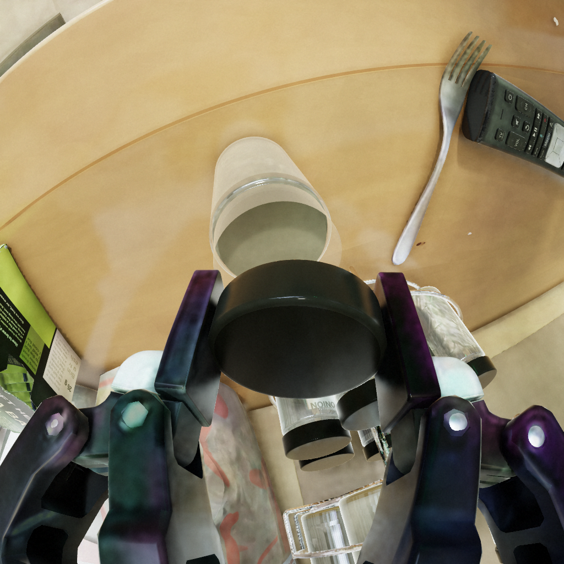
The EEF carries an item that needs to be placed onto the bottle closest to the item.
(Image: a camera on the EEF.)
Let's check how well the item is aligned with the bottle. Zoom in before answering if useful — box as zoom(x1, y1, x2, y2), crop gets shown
zoom(190, 180, 460, 450)
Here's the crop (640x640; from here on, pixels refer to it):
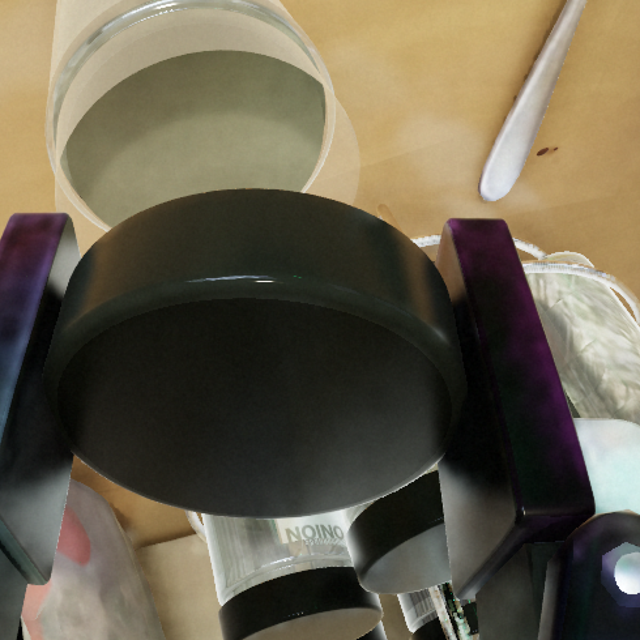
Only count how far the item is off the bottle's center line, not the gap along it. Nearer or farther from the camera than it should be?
farther
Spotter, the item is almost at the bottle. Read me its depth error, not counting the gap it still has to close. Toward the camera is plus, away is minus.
-8.7 mm
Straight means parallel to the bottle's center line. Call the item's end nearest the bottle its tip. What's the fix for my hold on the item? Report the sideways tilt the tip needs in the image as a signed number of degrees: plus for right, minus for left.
-14°
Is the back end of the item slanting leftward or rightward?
It slants leftward.
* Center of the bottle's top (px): (197, 146)
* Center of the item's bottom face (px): (257, 341)
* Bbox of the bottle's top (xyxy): [67, 23, 322, 247]
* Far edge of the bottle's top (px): (226, 242)
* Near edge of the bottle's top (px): (162, 28)
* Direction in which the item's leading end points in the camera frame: [0.07, -0.67, 0.74]
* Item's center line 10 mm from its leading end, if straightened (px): (276, 409)
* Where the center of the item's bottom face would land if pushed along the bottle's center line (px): (213, 193)
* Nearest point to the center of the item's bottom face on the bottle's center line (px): (240, 291)
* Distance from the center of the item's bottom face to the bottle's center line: 8.7 mm
